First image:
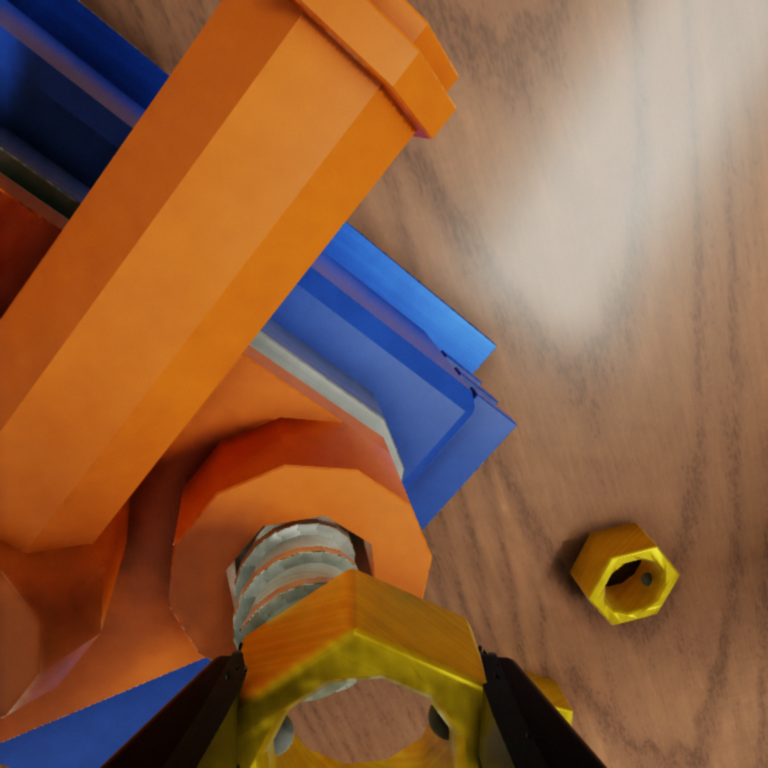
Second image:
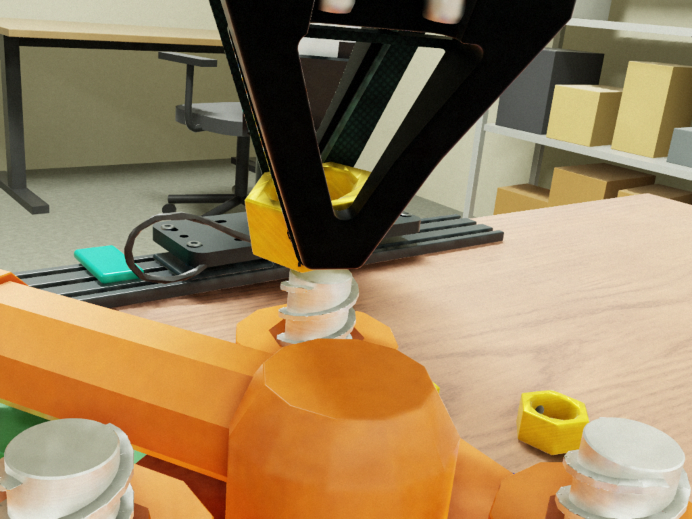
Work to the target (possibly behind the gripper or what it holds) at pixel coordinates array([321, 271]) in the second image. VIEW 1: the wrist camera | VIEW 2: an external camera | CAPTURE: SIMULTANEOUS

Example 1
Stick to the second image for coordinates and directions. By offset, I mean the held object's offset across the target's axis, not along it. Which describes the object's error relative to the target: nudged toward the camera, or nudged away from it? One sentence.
It's nudged away from the camera.
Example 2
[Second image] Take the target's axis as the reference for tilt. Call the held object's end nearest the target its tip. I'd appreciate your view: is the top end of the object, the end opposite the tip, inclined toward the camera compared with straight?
Yes
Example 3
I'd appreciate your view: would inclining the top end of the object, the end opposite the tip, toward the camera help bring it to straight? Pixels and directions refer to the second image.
No
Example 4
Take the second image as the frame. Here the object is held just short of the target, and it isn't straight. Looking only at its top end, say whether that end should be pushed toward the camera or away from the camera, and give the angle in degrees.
Away from the camera, 10°
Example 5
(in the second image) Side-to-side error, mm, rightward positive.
-1.8 mm
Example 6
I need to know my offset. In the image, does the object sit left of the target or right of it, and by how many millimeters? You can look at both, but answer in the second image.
Left of it, 1.8 mm
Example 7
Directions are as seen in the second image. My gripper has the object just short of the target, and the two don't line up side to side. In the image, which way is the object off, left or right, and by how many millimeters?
Left, 1.8 mm
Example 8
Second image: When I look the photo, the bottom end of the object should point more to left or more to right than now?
left
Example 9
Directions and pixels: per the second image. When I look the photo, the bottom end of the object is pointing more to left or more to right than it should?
right
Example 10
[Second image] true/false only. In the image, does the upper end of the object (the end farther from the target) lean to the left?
true
